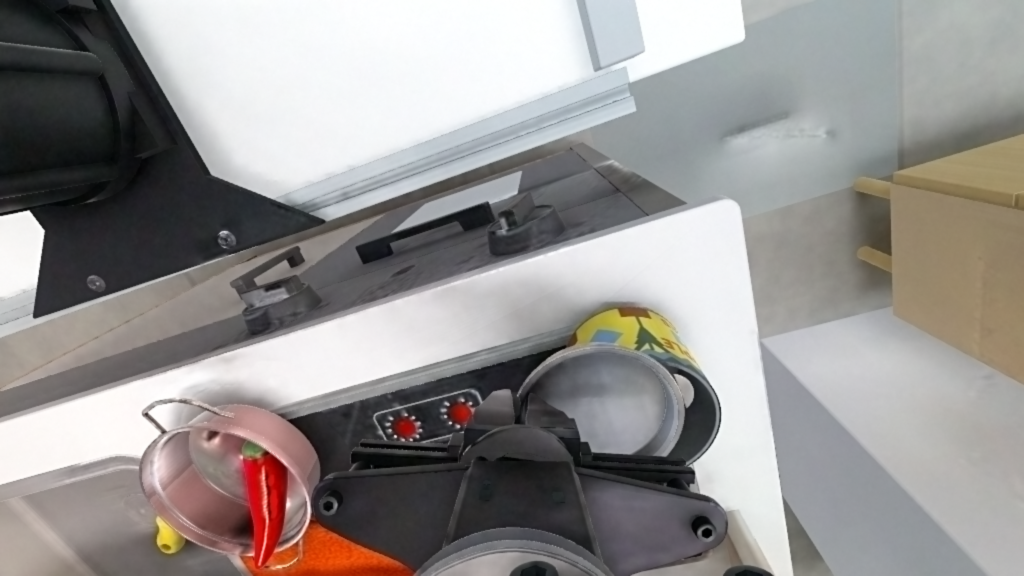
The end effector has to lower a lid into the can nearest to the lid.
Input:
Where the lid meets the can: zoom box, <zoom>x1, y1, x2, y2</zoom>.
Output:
<zoom>420, 140, 800, 520</zoom>
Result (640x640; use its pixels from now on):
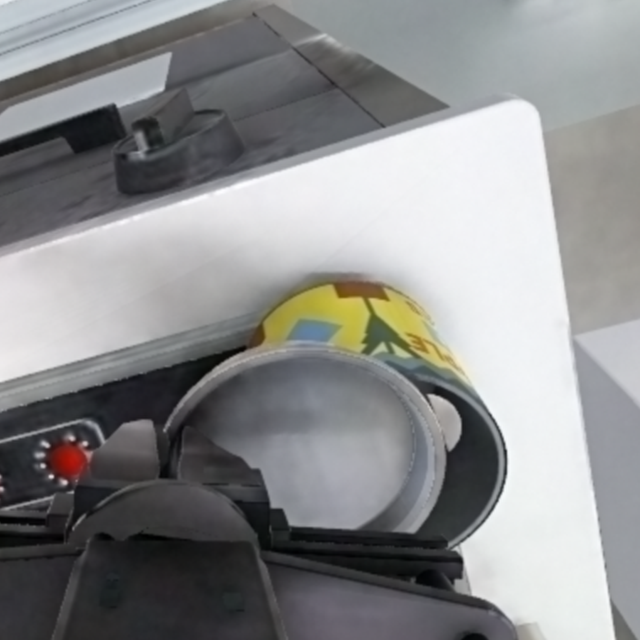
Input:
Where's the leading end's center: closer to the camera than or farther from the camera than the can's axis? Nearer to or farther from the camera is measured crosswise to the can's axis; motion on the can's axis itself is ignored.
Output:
closer
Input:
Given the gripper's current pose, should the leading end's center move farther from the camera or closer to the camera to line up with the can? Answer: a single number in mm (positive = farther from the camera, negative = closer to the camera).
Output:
21.5
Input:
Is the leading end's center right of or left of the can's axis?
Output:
left
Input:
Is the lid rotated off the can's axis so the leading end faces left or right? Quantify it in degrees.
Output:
left, 1°
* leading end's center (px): (293, 446)
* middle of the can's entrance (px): (379, 476)
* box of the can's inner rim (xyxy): [264, 378, 498, 563]
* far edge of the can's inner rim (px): (401, 562)
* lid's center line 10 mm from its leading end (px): (299, 474)
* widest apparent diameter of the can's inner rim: 236 px
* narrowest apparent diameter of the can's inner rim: 184 px
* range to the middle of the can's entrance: 20.4 cm
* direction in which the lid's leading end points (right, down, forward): [0.04, -0.37, 0.93]
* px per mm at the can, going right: 4.0
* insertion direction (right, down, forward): [0.05, -0.38, 0.92]
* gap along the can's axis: 8.6 mm
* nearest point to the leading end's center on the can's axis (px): (387, 500)
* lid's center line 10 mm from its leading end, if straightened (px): (299, 474)
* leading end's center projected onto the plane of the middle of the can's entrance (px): (289, 425)
